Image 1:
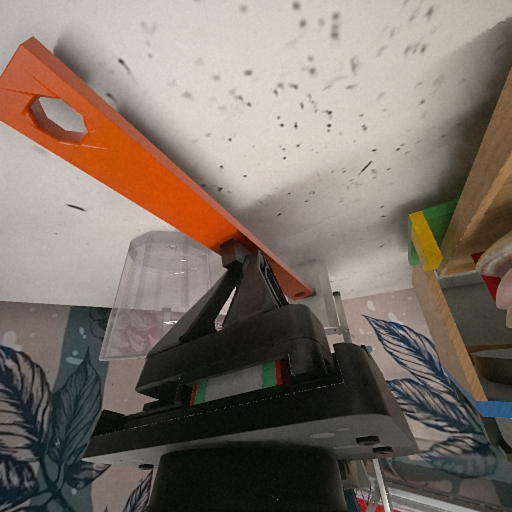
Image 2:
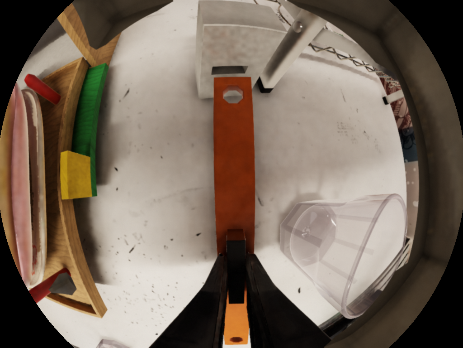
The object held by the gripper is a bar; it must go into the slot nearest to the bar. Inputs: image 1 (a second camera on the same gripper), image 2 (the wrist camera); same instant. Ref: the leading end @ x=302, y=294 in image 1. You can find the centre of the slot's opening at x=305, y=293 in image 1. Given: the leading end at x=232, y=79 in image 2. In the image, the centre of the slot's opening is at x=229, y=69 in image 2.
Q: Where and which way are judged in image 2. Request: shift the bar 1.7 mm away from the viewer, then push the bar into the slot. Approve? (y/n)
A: No. Swing the bar's back end 11 degrees to the right and 3 degrees toward the viewer, pivoting on its leading end. Twist it 12 degrees clockwise, as seen from its back end. Then make that move, and push it straight in.
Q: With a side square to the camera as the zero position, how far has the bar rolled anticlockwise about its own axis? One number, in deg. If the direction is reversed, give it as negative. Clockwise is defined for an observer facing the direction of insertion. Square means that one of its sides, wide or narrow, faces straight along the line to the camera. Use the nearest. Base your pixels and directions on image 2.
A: -1
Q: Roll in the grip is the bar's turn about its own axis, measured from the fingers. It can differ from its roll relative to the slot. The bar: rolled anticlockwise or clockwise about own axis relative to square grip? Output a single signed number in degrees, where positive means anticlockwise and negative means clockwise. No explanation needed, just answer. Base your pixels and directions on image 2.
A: 1
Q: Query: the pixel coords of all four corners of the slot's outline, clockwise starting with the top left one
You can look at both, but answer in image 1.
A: x=296, y=292, x=315, y=287, x=316, y=295, x=297, y=299
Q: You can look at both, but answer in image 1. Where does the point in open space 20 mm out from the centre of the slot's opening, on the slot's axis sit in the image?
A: x=297, y=291
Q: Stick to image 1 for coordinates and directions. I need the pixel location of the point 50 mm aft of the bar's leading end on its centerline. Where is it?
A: x=285, y=281
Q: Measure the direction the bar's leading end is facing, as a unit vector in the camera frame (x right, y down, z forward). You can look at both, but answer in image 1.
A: [0.50, 0.39, 0.77]
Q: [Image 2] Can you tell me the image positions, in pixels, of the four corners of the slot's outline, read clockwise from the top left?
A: x=212, y=66, x=248, y=65, x=244, y=73, x=211, y=74
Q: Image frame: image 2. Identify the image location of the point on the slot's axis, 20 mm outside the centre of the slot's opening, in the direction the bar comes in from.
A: x=235, y=92
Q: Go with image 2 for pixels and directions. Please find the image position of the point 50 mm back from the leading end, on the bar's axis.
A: x=234, y=153
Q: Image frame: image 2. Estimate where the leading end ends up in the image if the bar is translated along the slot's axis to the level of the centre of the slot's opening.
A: x=229, y=68
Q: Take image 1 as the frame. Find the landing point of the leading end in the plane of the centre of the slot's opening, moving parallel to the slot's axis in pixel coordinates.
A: x=306, y=295
